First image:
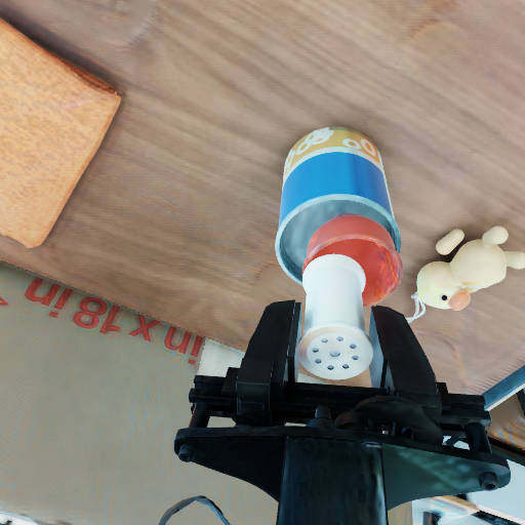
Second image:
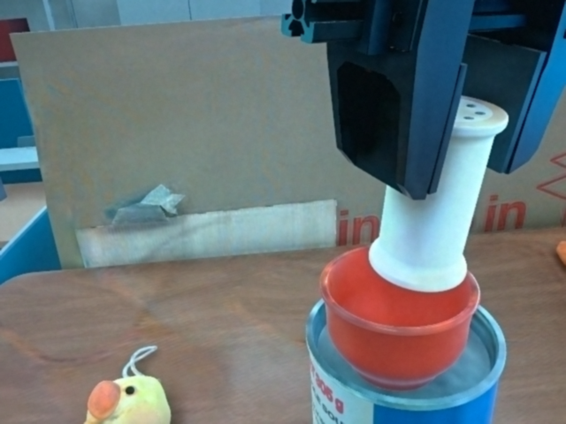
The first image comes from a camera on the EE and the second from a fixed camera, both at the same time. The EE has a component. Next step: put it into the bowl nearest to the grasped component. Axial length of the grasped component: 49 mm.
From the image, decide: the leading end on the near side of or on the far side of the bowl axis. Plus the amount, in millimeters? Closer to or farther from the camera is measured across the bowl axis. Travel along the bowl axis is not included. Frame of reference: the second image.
far side, 7 mm
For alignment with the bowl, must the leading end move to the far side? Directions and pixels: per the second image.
no
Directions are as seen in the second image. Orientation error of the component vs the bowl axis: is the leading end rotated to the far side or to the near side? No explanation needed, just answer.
far side
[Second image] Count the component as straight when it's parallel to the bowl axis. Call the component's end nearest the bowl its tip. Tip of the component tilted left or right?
Left
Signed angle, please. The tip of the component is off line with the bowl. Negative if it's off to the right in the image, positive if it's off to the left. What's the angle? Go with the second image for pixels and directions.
6°
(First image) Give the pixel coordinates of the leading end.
(333, 279)
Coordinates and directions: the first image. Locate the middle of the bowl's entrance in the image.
(352, 275)
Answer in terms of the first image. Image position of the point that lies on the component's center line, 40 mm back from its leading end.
(334, 338)
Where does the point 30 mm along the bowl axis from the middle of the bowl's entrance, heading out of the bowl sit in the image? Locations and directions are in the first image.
(356, 322)
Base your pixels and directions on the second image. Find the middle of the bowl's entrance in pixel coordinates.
(396, 280)
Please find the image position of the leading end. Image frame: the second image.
(416, 262)
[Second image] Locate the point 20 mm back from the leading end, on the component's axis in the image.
(427, 206)
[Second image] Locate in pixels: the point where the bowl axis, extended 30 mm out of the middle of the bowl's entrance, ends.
(401, 189)
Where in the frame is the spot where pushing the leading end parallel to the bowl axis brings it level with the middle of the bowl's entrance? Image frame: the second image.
(415, 270)
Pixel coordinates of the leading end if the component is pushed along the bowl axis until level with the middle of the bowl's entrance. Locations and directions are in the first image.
(333, 275)
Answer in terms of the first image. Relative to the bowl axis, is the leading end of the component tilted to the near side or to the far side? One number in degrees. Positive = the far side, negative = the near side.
7
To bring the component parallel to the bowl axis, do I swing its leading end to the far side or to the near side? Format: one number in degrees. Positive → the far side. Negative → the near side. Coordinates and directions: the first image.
-7
